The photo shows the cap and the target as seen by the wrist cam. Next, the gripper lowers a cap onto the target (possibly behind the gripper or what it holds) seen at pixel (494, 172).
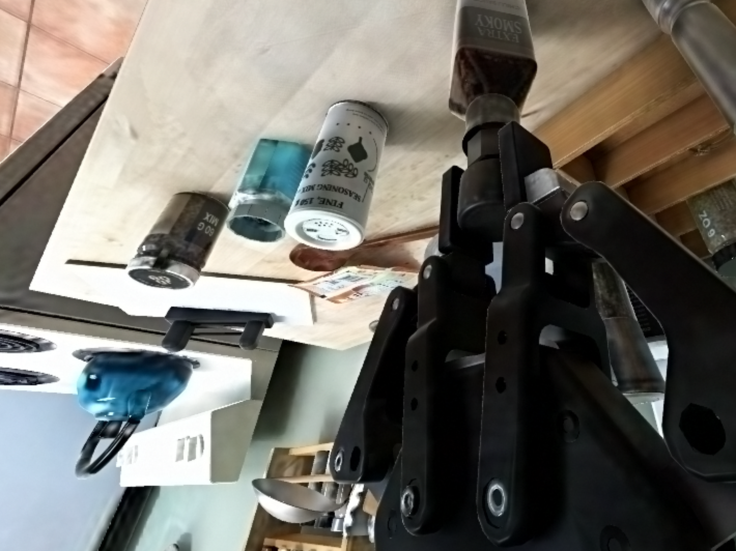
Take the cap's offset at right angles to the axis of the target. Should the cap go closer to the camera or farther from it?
Farther
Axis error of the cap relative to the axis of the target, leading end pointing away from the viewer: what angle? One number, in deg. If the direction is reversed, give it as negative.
0
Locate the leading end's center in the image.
(495, 182)
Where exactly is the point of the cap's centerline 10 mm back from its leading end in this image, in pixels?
(496, 204)
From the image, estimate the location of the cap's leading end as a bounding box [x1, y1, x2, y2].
[460, 158, 531, 203]
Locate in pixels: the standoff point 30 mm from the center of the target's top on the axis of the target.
(498, 237)
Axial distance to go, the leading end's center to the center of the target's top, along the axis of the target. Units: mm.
8 mm
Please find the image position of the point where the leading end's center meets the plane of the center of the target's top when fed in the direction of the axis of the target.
(494, 167)
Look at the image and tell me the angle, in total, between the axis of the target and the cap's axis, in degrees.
1 deg
